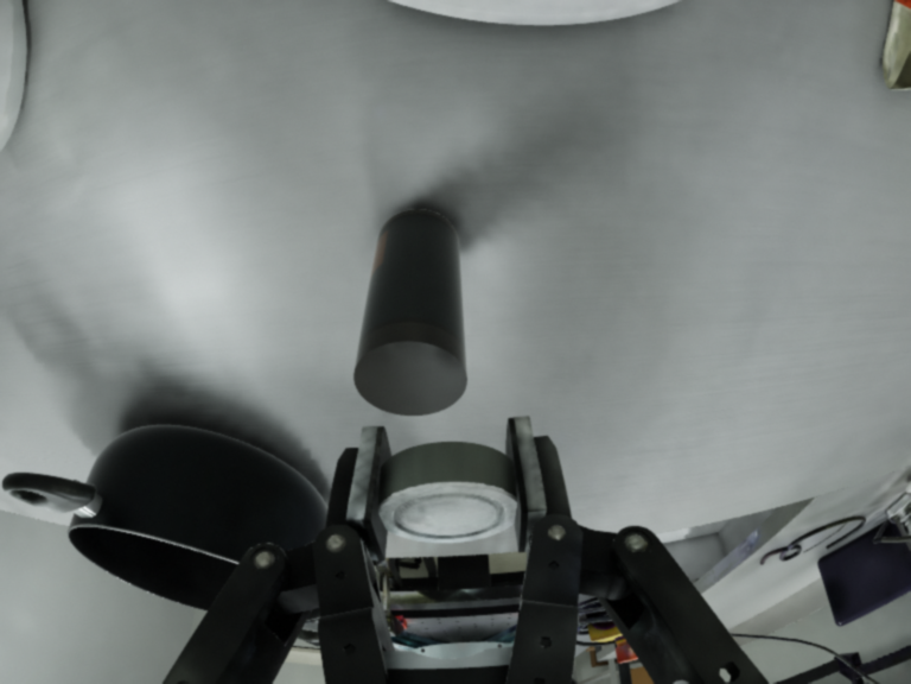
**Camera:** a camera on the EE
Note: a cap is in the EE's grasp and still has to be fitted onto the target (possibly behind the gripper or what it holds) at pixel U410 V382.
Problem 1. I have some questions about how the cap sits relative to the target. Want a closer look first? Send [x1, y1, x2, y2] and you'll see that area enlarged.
[220, 250, 550, 580]
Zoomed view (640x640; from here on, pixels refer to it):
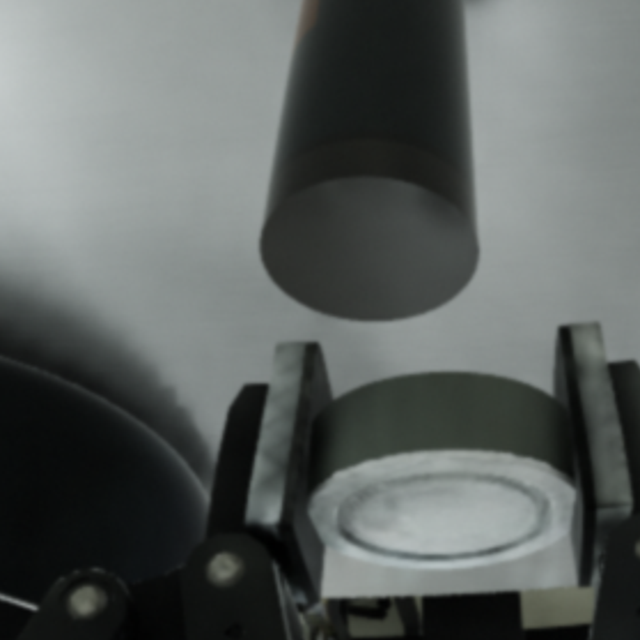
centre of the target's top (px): (369, 256)
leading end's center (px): (441, 443)
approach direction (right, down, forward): [-0.03, -0.70, 0.71]
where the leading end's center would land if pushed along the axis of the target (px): (436, 243)
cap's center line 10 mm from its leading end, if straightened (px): (442, 502)
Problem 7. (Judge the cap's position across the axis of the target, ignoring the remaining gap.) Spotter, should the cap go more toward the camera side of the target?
No
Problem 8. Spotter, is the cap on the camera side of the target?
Yes
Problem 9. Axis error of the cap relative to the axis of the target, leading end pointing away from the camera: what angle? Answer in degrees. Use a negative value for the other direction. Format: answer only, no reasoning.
0
